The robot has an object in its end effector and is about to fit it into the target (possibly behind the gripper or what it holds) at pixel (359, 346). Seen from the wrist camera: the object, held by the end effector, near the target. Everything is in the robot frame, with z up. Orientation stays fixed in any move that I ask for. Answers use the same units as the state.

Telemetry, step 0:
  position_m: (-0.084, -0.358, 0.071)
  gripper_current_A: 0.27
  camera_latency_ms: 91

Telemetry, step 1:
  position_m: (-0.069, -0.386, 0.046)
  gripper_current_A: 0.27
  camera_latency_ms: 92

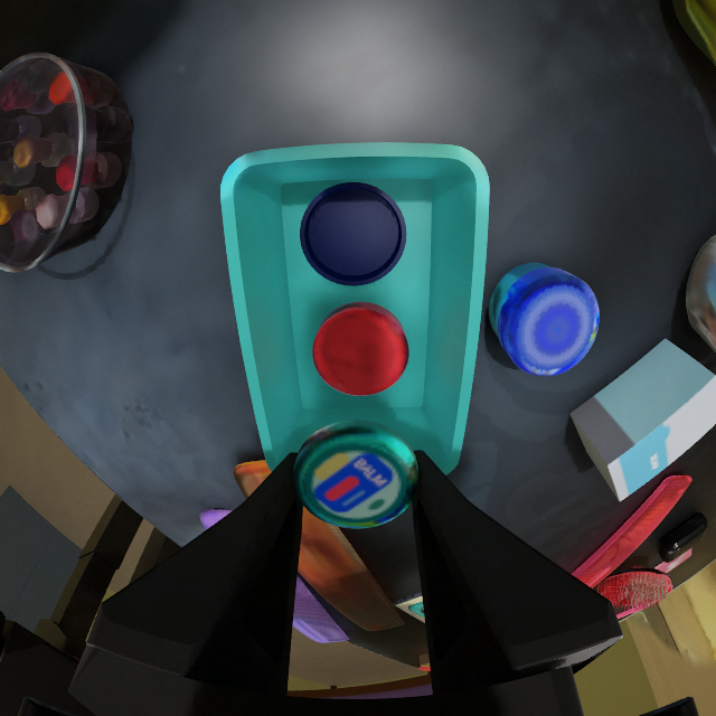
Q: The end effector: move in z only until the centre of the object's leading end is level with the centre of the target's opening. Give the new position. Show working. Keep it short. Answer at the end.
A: Now at (-0.069, -0.386, 0.046)
Move by (0.000, 0.000, -0.015)
x: -0.069 + 0.000 = -0.069
y: -0.386 + 0.000 = -0.386
z: 0.046 - 0.015 = 0.031
=> (-0.069, -0.386, 0.031)
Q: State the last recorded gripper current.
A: 0.27 A
